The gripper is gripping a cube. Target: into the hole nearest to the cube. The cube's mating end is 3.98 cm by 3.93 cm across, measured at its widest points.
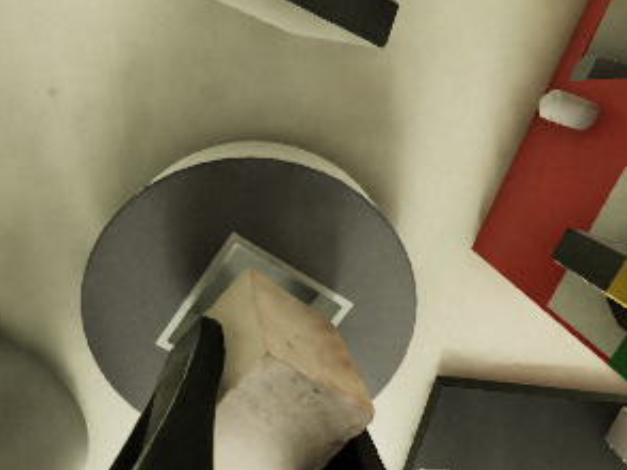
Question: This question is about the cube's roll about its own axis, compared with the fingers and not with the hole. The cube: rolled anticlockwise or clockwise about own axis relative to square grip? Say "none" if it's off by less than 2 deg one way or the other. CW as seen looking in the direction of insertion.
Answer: Clockwise
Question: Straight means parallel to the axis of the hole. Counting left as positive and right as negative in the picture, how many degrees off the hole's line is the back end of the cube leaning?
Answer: -9°
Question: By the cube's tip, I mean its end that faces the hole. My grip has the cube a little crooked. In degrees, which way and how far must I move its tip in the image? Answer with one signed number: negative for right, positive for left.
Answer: -9°
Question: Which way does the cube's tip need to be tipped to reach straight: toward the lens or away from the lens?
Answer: Away from the lens, by 3°.
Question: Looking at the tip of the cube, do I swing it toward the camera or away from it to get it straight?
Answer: Away
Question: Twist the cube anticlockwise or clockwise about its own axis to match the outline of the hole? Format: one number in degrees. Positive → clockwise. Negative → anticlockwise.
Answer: -8
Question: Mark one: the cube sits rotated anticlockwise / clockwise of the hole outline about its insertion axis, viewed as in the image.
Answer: clockwise
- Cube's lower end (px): (254, 337)
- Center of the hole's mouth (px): (254, 324)
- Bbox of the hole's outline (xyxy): [166, 241, 343, 394]
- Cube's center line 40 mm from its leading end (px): (272, 439)
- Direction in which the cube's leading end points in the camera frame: [-0.23, -0.40, 0.89]
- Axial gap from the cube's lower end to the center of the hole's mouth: 8.0 mm
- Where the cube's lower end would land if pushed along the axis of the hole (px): (255, 323)
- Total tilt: 10 deg
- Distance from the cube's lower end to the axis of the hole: 0.2 mm
